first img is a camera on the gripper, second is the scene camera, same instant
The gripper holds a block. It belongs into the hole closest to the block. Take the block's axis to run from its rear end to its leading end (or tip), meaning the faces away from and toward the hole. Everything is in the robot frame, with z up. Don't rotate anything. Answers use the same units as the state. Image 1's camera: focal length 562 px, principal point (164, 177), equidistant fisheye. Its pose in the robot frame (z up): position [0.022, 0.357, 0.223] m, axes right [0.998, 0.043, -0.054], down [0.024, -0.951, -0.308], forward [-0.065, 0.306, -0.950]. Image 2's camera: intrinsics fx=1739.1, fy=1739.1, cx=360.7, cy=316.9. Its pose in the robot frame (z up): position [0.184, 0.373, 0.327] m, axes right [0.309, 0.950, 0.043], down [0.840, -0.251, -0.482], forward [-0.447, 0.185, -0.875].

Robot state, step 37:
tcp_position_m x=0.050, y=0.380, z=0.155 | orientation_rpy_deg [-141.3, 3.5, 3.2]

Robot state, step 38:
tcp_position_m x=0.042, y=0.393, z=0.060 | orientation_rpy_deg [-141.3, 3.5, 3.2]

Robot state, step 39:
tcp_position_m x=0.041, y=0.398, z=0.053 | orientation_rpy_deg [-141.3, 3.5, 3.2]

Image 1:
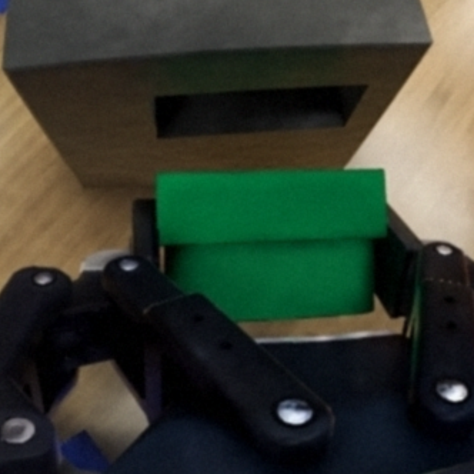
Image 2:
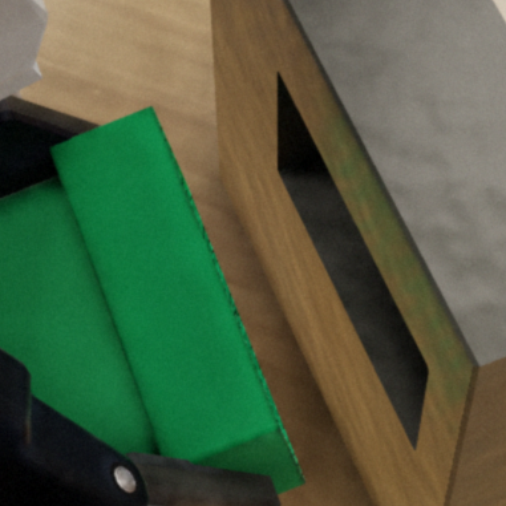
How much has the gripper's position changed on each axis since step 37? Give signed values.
x=-0.009, y=0.018, z=-0.102
